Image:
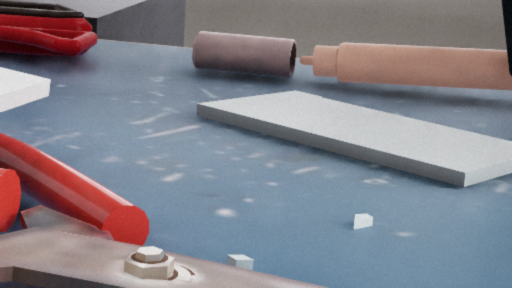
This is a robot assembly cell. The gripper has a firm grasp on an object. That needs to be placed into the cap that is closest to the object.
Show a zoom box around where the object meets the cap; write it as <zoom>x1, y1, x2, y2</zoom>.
<zoom>260, 0, 430, 170</zoom>
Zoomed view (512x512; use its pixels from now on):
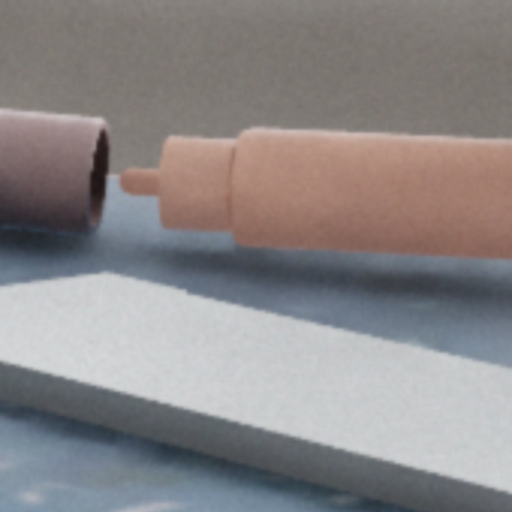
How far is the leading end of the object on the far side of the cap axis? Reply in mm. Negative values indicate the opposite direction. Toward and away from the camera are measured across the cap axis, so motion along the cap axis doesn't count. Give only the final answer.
0
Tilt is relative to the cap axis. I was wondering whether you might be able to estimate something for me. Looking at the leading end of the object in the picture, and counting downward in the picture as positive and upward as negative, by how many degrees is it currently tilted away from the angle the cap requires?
+3°
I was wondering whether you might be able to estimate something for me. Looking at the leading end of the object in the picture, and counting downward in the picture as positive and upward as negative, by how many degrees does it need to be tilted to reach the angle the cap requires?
-3°
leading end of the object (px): (119, 180)
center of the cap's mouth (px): (98, 177)
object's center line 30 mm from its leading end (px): (427, 195)
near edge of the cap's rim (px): (90, 176)
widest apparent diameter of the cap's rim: 99 px
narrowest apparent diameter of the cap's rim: 16 px
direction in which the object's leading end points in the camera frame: [-0.97, -0.07, 0.25]
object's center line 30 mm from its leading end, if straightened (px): (428, 211)
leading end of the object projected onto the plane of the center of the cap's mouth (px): (98, 178)
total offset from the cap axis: 0 mm
